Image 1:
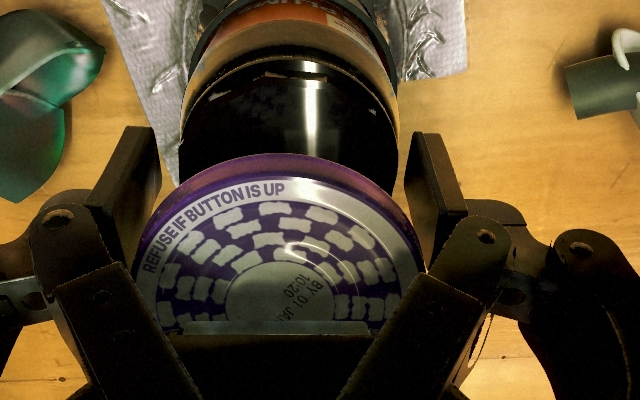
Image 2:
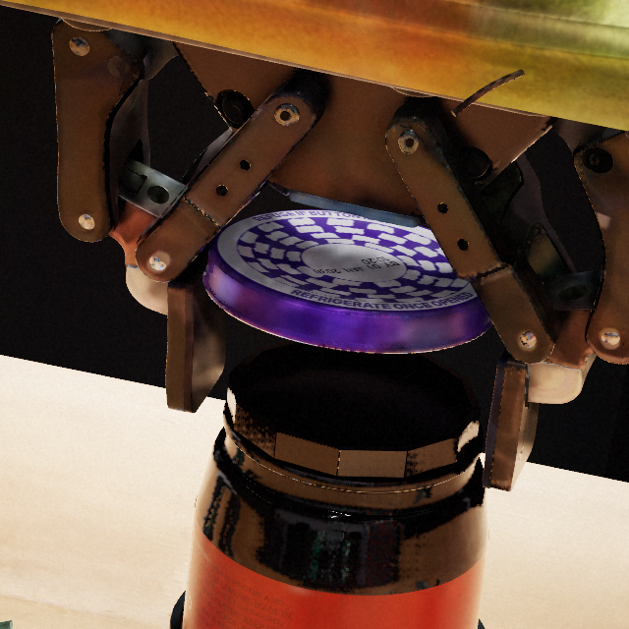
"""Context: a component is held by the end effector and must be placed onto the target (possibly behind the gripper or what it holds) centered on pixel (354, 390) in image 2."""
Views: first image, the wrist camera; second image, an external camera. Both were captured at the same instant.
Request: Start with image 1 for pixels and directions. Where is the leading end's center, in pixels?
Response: (281, 286)

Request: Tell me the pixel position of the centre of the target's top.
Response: (287, 183)

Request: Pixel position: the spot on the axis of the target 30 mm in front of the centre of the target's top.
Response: (284, 246)

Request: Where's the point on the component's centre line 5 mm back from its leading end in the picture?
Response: (280, 299)

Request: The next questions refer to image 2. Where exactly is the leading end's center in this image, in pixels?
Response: (349, 295)

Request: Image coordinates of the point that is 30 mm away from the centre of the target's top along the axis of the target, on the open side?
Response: (368, 275)

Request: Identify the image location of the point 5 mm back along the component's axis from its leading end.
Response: (352, 275)

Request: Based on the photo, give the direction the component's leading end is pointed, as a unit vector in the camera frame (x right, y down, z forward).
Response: [-0.12, 0.92, 0.37]

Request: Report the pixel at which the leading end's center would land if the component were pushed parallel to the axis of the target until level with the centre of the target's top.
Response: (336, 410)

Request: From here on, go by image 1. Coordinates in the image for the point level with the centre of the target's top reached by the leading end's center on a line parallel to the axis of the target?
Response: (284, 220)

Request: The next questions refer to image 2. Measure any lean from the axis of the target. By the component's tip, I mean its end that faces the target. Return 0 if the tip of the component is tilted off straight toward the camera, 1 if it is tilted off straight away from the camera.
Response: 0

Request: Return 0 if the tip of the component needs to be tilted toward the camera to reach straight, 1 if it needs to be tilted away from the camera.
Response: 1

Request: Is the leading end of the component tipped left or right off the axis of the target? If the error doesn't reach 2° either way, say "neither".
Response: neither

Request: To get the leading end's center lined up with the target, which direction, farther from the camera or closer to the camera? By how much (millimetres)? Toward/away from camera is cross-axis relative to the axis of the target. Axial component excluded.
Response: 11 mm farther

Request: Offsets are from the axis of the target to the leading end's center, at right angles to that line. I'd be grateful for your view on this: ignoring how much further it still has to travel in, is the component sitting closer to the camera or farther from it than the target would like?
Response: closer
